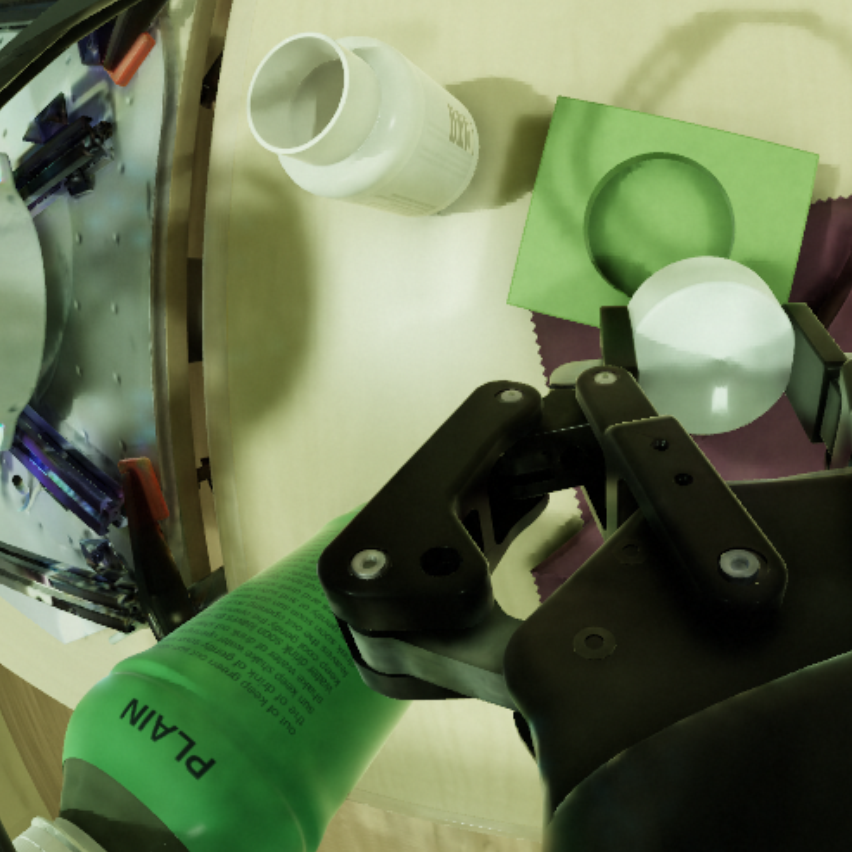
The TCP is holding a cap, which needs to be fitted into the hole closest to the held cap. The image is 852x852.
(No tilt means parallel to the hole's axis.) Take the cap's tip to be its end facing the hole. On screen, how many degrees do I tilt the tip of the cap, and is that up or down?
21.6°, down

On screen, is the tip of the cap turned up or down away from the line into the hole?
up

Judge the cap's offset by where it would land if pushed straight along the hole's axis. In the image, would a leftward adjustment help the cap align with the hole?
Yes

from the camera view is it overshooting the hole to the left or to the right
to the right

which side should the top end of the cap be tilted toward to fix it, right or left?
left

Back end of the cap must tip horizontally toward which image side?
Left

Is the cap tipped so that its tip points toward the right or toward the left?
Its tip points toward the left.

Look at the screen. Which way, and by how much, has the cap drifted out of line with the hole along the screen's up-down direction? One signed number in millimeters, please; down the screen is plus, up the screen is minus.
+31.2 mm

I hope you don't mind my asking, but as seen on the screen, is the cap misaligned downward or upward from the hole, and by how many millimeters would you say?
Downward, 31.2 mm
